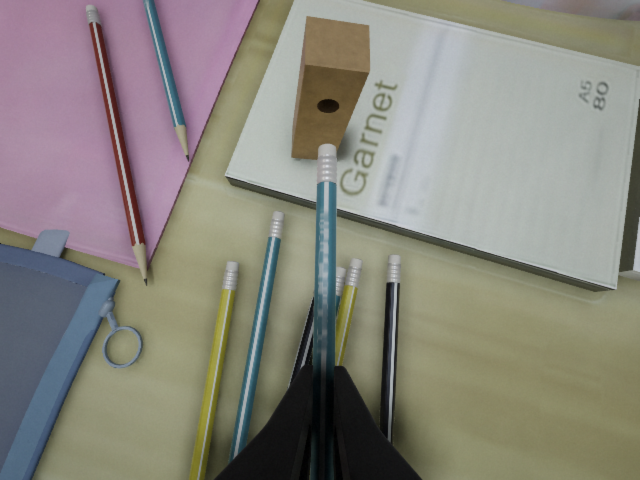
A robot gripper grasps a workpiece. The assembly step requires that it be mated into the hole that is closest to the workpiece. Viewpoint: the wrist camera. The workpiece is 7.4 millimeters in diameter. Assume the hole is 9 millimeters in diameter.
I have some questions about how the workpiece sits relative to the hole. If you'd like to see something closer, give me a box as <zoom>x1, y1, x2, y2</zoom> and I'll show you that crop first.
<zoom>260, 50, 440, 230</zoom>
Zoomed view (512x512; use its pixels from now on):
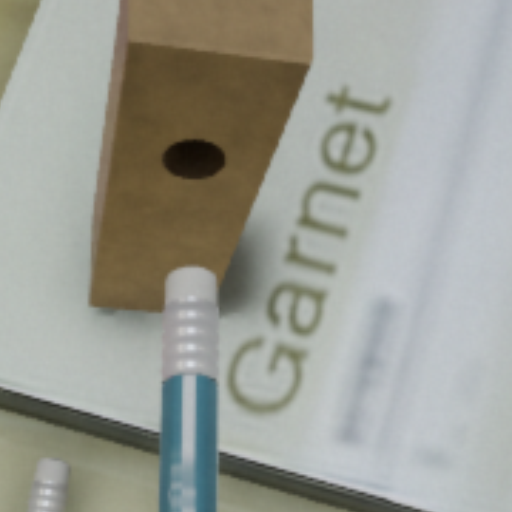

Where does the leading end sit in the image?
(191, 275)

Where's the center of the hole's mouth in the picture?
(194, 160)

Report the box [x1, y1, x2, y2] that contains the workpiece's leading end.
[166, 262, 217, 288]

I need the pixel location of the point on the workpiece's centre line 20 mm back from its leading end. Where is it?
(189, 420)

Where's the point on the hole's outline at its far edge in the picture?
(193, 179)

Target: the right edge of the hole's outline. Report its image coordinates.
(225, 160)

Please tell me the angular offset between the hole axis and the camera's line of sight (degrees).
54

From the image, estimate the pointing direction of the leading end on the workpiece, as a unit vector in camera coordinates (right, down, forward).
[0.02, -0.97, 0.24]

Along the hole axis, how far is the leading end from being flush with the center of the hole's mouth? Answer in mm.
21.8 mm

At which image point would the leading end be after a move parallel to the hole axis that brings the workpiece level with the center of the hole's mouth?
(193, 129)

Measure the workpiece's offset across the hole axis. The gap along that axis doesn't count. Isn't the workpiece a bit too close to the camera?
Yes

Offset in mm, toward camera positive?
6.6 mm

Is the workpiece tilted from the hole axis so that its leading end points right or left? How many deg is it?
0°
